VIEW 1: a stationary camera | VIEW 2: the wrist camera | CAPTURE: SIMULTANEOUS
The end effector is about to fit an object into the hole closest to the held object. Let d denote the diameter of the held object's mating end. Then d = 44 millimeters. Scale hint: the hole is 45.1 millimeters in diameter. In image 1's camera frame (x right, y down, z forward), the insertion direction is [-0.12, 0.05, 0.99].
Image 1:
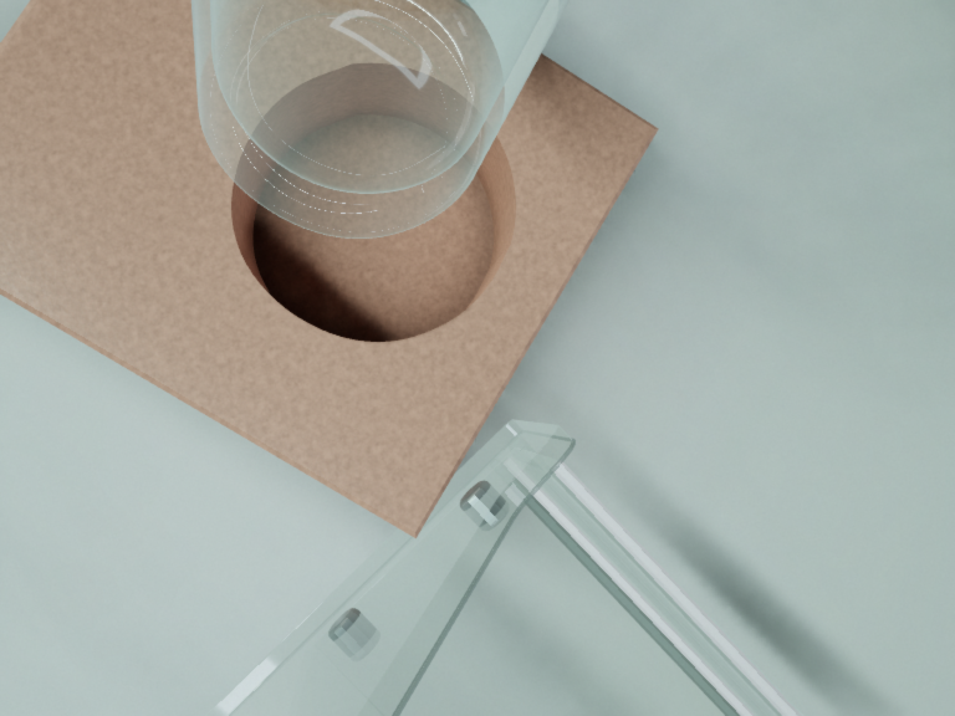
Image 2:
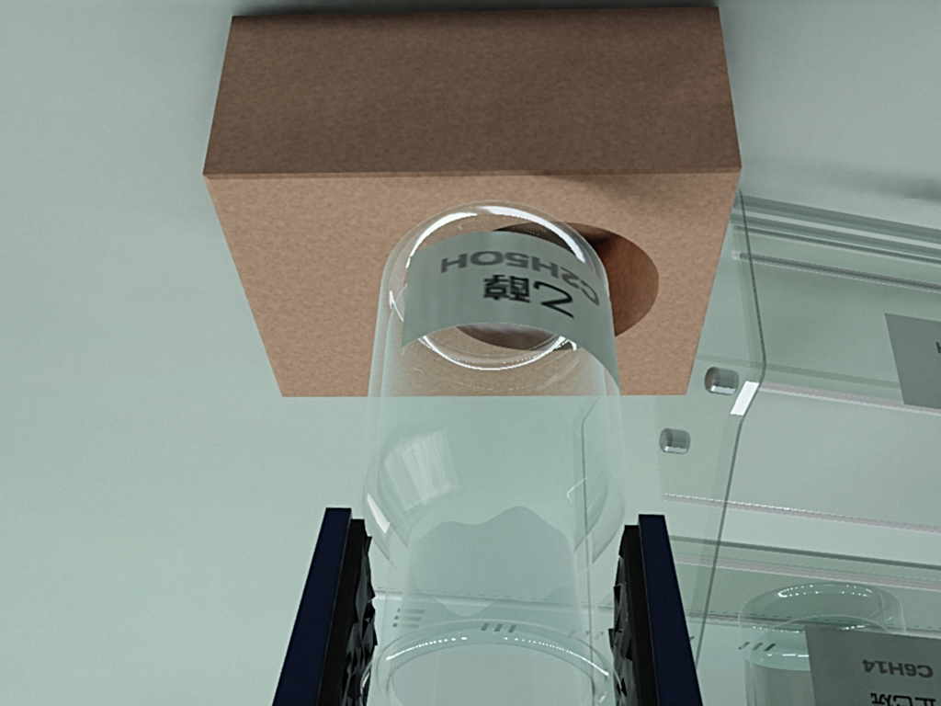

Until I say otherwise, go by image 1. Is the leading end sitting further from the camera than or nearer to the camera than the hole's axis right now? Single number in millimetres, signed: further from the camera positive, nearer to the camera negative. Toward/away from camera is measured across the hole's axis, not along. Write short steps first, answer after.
Image 1: leading end at [346, 112], hole at [375, 202]
Image 2: leading end at [493, 289], hole at [546, 292]
Let g be the gap along the axis, d the offset away from image 1's camera, and s the offset to the right in image 1
s ≈ -4.1 mm
In image 1 it looks 13.5 mm out along the axis: 0.22 g + 0.97 d + 0.06 s = 13.5
In image 2 it looks -0.8 mm out along the axis: 0.82 g - 0.49 d - 0.3 s = -0.8
Solving: g = 5.3 mm, d = 13.0 mm
Answer: +13.0

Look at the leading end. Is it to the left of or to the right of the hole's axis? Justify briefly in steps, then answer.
Leading end at [346, 112], hole at [375, 202]
Gap along the axis ≈ 5.3 mm
Pushed straight in, it lands at [347, 122]
Its miss has a component of 25.6 px to the left
Scale that way ≈ 6.27 px/mm
Offset = 25.6 / 6.27 = 4.1 mm
Answer: Left

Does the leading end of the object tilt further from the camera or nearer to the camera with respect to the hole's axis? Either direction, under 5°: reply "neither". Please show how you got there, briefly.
If it were straight, the object would be seen about 18° from end-on
It's seen about 31° from end-on
Its rear end leans 31 - 18 = 13° further from the camera, so its leading end points nearer to the camera
Answer: Nearer

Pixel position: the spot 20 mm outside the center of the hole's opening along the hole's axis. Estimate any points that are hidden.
[376, 170]

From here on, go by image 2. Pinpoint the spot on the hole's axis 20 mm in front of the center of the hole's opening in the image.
[548, 377]

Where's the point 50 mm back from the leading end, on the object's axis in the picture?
[491, 488]

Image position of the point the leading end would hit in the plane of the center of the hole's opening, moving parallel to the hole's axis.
[493, 267]

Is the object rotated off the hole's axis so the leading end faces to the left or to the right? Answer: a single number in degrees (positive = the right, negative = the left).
0

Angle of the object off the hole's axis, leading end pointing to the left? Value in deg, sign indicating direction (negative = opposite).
0
